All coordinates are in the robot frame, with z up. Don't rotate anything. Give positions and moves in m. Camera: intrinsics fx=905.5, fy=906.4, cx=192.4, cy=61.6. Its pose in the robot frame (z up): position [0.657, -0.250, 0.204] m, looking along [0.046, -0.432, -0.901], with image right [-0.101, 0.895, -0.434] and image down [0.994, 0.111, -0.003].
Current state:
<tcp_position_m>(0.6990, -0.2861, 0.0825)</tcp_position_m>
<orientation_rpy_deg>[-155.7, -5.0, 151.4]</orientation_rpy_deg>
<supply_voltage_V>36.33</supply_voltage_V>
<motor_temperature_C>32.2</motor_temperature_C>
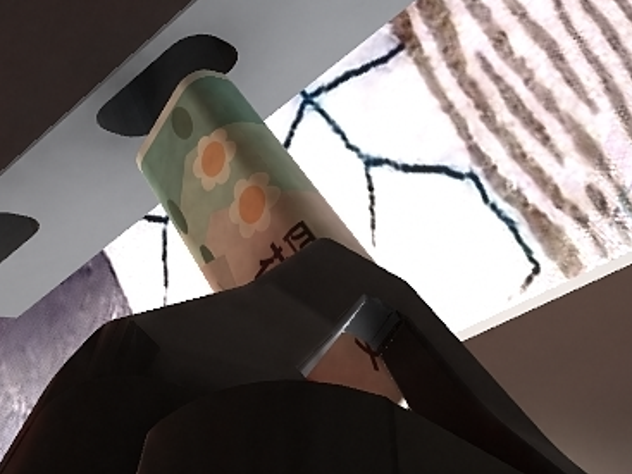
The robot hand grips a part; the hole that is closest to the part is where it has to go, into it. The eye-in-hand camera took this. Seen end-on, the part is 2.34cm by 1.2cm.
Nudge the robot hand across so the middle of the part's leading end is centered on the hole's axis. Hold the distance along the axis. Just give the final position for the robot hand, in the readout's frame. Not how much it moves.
(0.6990, -0.2861, 0.0826)
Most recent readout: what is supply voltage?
36.33 V
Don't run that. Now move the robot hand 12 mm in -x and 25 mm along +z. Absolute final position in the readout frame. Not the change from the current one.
(0.6870, -0.2861, 0.1075)
